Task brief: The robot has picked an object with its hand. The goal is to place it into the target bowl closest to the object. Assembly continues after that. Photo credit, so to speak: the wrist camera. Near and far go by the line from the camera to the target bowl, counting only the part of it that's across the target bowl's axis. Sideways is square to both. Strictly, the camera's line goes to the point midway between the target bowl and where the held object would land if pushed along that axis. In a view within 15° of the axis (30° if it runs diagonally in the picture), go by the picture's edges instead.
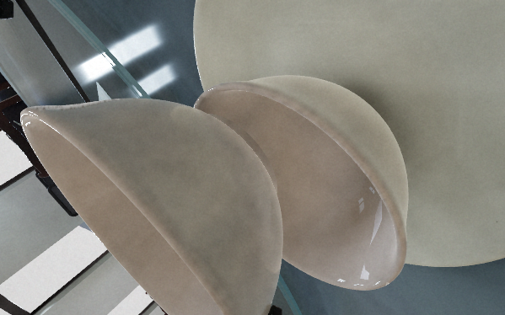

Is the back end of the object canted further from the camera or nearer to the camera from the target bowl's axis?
nearer
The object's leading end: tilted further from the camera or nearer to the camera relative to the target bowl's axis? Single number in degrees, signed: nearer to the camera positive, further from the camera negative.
-5
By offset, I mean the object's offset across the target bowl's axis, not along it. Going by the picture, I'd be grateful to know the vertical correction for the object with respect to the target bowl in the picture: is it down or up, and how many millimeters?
Down, 25 mm
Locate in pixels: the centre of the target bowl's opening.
(276, 197)
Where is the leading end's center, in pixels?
(230, 164)
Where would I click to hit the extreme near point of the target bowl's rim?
(345, 152)
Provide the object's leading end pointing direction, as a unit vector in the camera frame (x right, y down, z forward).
[0.64, -0.57, 0.51]
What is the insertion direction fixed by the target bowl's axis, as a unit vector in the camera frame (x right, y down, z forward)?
[0.67, -0.60, 0.44]
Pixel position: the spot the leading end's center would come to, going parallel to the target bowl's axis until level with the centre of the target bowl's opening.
(239, 156)
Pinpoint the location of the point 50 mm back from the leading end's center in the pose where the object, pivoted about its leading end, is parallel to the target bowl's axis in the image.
(139, 242)
